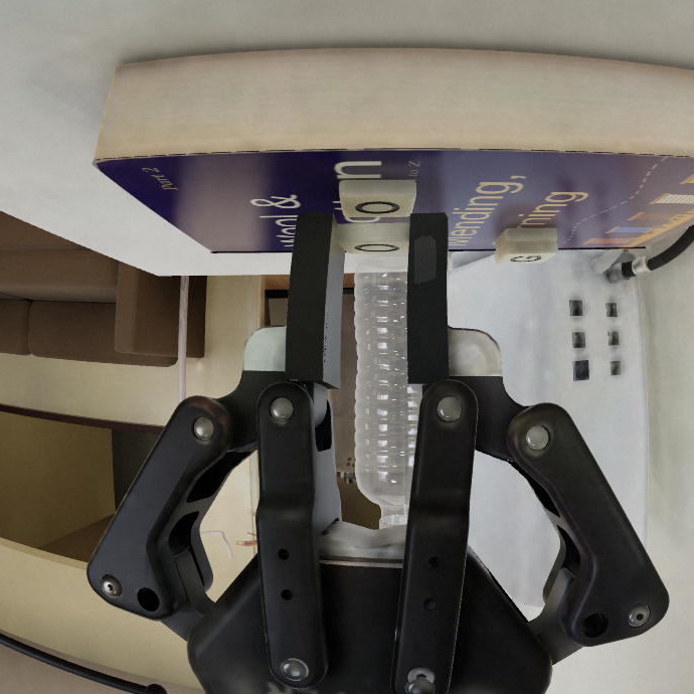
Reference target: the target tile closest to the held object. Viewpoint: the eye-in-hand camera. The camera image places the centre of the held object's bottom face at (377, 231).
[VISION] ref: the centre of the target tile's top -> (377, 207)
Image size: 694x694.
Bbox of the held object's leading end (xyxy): [333, 222, 416, 239]
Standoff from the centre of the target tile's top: 6.5 mm
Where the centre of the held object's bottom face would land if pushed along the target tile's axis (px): (377, 207)

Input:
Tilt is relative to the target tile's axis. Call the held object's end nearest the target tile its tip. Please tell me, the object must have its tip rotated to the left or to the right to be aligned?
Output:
To the left.

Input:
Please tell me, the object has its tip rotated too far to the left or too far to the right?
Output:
Too far to the right.

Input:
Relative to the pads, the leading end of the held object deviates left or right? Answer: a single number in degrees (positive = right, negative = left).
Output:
+0.2

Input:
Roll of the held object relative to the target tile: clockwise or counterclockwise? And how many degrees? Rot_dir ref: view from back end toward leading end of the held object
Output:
7.8° counterclockwise

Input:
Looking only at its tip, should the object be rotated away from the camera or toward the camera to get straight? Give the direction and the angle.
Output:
Away from the camera, 2.5°

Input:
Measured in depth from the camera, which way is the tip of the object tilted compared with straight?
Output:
Toward the camera

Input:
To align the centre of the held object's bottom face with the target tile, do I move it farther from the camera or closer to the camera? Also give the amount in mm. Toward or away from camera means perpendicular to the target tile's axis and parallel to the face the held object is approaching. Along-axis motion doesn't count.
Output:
0.2 mm farther
